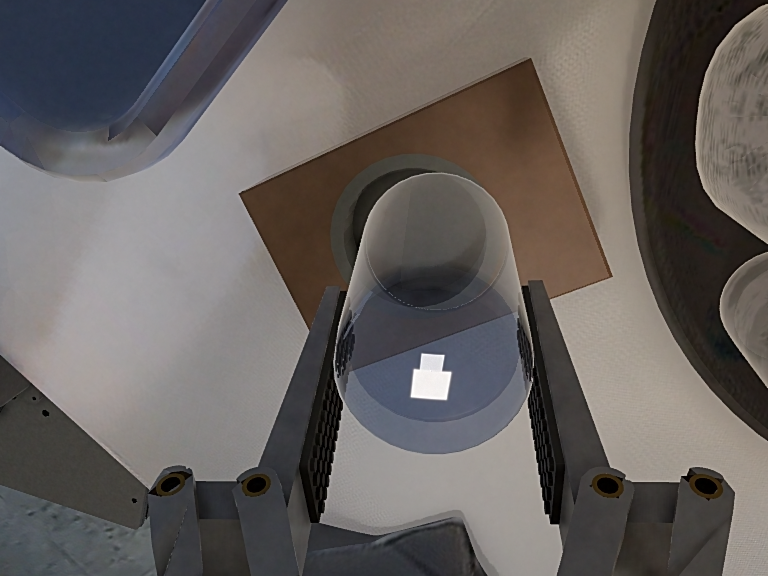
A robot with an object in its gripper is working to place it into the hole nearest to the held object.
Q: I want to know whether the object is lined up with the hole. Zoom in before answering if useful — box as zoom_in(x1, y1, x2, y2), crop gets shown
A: zoom_in(280, 110, 610, 440)
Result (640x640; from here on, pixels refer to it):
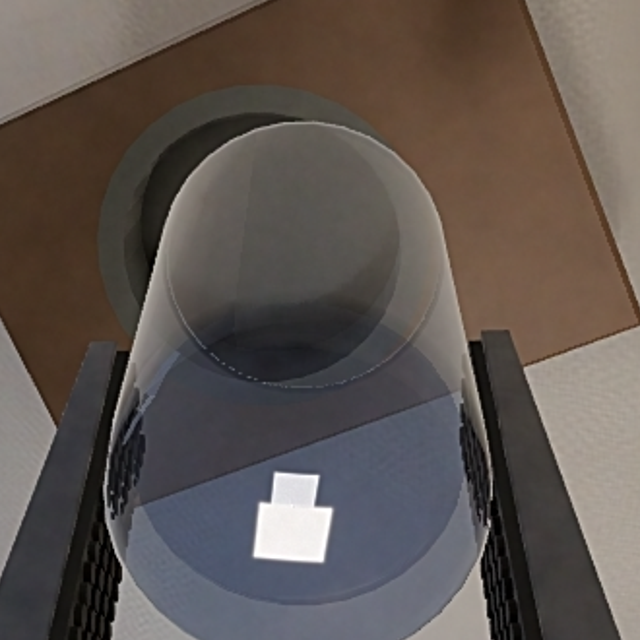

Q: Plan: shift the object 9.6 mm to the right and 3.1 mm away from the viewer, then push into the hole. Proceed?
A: Not yet. That move goes the wrong way. Tilt the object's rear end 3 deg to the left, pivoting on its leading end. Move the object 9.6 mm to the left and 3.1 mm away from the viewer. Then slide it straight in.

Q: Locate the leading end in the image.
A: (301, 260)

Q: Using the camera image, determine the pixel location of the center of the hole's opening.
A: (260, 252)

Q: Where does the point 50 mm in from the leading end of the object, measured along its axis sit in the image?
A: (300, 335)

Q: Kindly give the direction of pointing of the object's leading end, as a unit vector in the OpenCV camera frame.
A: [0.08, -0.34, 0.94]

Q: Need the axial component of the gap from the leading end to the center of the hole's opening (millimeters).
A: 7.5 mm

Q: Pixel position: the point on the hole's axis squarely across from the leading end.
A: (256, 261)

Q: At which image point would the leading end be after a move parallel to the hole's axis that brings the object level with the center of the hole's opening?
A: (304, 251)
